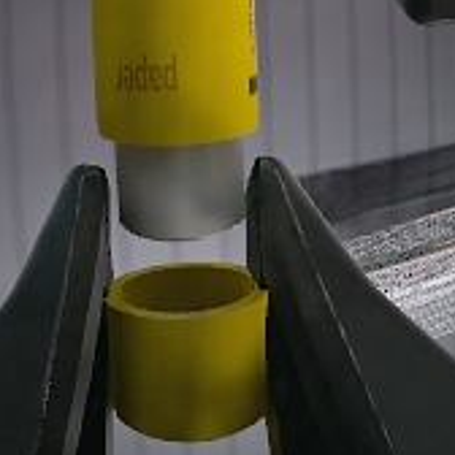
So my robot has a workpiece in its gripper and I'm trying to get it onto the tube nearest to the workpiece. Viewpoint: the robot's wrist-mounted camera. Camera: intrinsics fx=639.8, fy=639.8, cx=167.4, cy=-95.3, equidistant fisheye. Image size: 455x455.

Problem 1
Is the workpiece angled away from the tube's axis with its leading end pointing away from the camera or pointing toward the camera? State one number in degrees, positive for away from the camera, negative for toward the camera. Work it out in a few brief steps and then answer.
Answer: Leading end at (186, 287)
20 mm back along its center line: (193, 393)
If it were straight, that would be at (191, 388)
The difference has a component of 5.0 px toward the camera
At about 3.2 px/mm, that's 5.0 / 3.2 = 1.6 mm
Its rear end leans asin(1.6 / 20) = 5° that way, so its leading end points away from the camera
=> +5

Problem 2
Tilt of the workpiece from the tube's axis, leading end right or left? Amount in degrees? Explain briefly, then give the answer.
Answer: Leading end at (186, 287)
20 mm back along its center line: (193, 393)
If it were straight, that would be at (191, 388)
The difference has a component of 1.6 px right
At about 6.2 px/mm, that's 1.6 / 6.2 = 0.3 mm
Its rear end leans asin(0.3 / 20) = 1° that way, so its leading end points left
=> Left, 1°

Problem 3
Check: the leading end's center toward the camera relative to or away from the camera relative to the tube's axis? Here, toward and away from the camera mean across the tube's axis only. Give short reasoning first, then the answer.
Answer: Leading end at (186, 287), tube at (182, 222)
Gap along the axis ≈ 10.2 mm
Pushed straight on, it lands at (183, 228)
Its miss has a component of 6.3 px toward the camera
Scale that way ≈ 2.13 px/mm
Offset = 6.3 / 2.13 = 3.0 mm
=> Toward

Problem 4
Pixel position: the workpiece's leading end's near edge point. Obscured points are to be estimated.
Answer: (187, 319)
